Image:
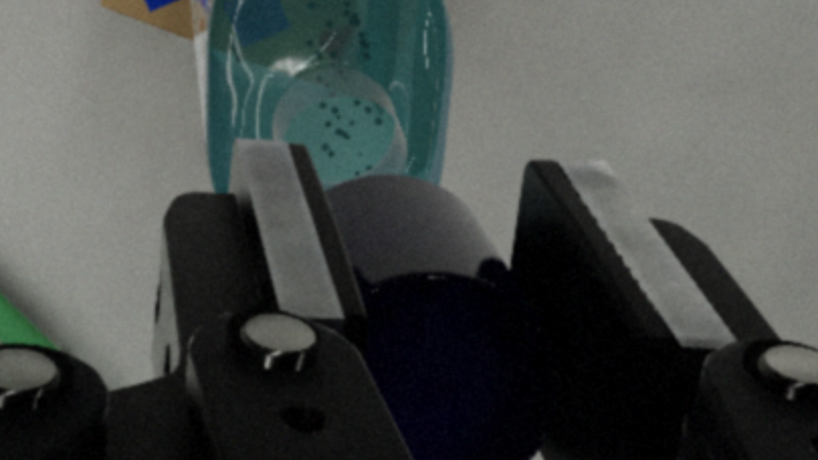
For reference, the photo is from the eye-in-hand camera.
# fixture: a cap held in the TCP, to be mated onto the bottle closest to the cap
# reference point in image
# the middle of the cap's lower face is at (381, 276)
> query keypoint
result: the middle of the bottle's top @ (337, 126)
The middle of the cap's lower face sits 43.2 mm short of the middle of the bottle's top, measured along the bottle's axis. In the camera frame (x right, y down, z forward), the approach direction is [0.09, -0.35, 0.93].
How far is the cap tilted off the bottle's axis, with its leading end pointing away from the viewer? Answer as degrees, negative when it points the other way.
+1.9
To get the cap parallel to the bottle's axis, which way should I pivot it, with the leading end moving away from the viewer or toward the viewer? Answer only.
toward
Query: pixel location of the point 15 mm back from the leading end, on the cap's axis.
(405, 340)
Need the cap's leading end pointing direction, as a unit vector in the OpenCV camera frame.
[0.08, -0.31, 0.95]
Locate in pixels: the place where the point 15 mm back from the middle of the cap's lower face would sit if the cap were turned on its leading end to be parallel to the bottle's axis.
(402, 346)
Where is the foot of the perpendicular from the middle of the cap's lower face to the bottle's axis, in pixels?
(382, 275)
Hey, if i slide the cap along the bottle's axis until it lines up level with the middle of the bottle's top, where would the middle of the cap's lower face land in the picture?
(336, 127)
